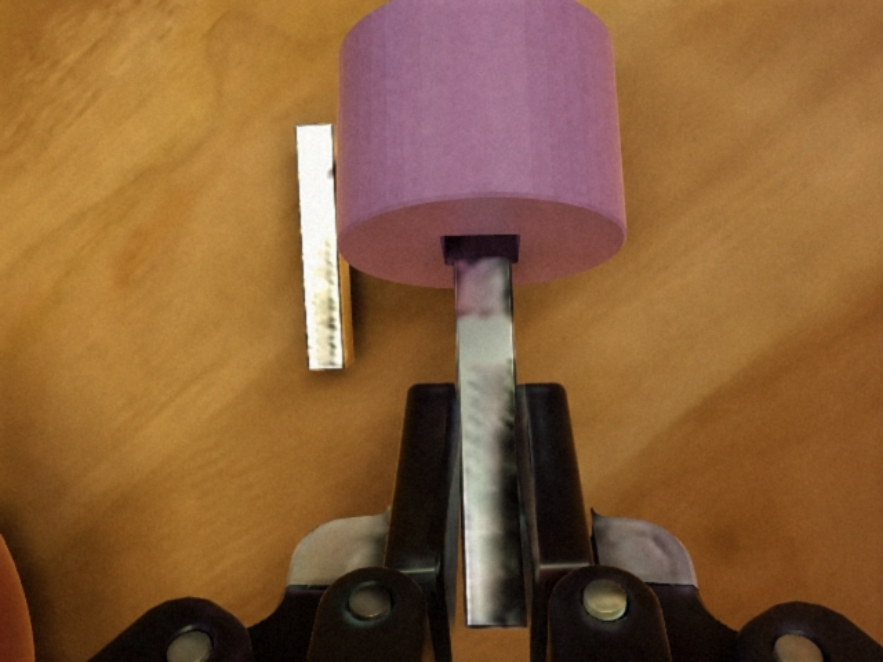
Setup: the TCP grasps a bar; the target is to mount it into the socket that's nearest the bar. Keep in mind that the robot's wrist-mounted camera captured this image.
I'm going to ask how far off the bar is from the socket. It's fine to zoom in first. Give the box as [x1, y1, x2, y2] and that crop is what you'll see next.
[280, 160, 650, 530]
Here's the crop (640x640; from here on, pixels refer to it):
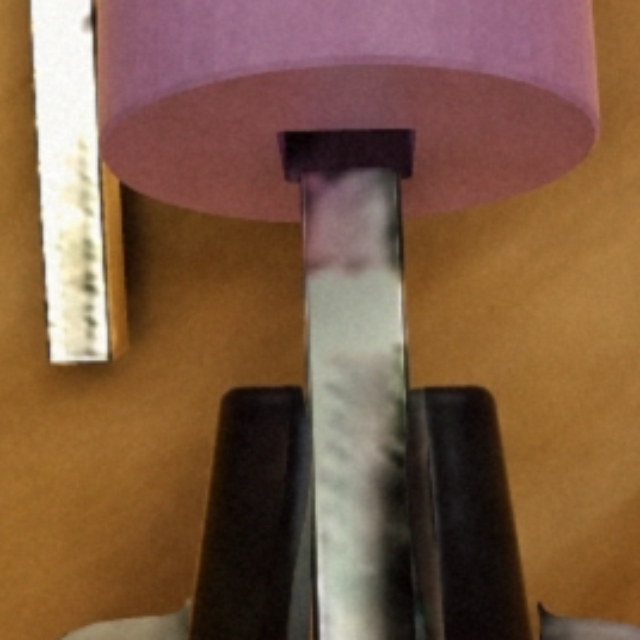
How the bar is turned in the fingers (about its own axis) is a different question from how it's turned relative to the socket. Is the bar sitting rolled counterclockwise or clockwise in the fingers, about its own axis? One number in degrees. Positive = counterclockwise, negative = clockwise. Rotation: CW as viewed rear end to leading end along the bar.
1
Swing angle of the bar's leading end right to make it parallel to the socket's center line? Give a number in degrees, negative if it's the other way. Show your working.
Leading end at x=351, y=188
30 mm back along its center line: x=356, y=496
If it were straight, that would be at x=361, y=498
The difference has a component of 4.8 px left
At about 10.82 px/mm, that's 4.8 / 10.82 = 0.4 mm
Its rear end leans asin(0.4 / 30) = 1° that way, so its leading end points right
So: -1
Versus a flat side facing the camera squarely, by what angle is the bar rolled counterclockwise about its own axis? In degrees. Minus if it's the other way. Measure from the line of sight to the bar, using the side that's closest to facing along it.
1
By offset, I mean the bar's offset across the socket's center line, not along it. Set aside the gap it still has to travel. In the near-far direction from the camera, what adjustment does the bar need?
Move it nearer the camera.
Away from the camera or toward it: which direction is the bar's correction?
Toward the camera.
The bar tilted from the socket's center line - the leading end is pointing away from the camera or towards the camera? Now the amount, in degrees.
Away, 2°
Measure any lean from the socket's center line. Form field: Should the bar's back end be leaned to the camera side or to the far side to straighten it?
The back end should be leaned 2° to the far side.
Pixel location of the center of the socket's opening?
x=347, y=156
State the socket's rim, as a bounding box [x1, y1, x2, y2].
[275, 126, 416, 183]
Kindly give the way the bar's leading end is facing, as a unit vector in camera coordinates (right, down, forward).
[0.00, -0.97, 0.26]
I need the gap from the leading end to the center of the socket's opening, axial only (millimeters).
1.3 mm
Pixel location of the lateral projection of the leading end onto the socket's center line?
x=347, y=170
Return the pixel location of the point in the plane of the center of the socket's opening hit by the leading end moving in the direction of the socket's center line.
x=351, y=175
